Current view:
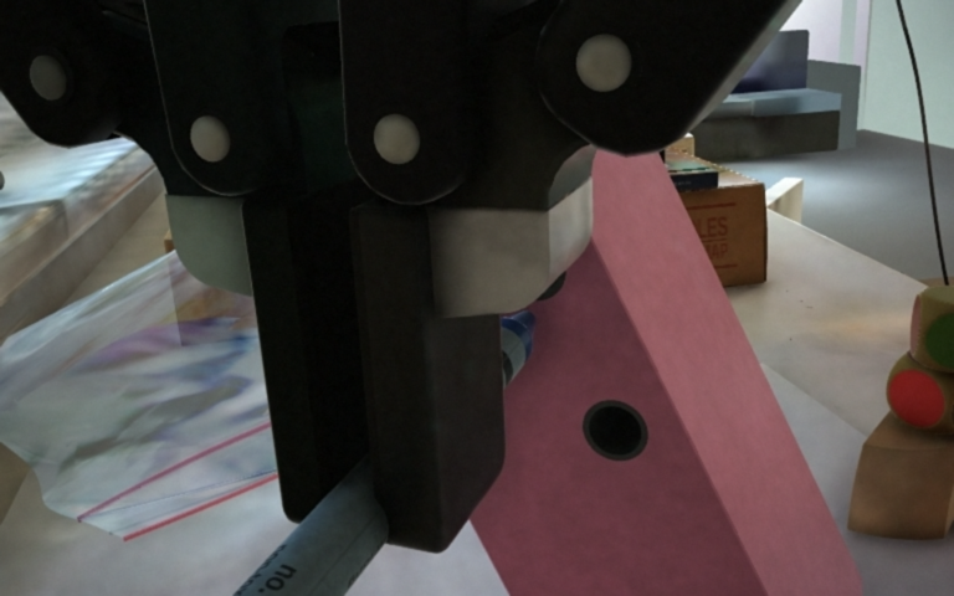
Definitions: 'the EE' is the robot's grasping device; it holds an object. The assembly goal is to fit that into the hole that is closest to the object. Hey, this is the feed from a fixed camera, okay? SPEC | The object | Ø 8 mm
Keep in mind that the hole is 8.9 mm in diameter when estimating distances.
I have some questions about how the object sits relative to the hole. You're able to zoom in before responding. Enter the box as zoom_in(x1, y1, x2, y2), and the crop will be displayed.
zoom_in(370, 190, 600, 420)
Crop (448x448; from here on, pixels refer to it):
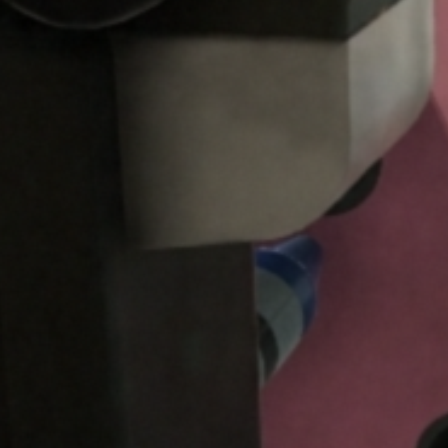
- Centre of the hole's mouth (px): (317, 152)
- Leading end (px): (308, 249)
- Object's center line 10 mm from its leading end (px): (267, 298)
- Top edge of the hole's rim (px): (318, 101)
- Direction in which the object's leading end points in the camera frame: [0.37, -0.36, 0.86]
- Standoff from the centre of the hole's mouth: 4 mm
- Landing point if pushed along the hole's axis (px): (323, 235)

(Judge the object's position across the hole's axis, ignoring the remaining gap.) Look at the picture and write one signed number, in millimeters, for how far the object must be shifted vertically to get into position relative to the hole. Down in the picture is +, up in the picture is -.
-7 mm

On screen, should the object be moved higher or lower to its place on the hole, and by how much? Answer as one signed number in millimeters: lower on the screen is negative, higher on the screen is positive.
+7 mm

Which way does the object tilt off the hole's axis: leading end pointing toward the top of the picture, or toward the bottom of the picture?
Up
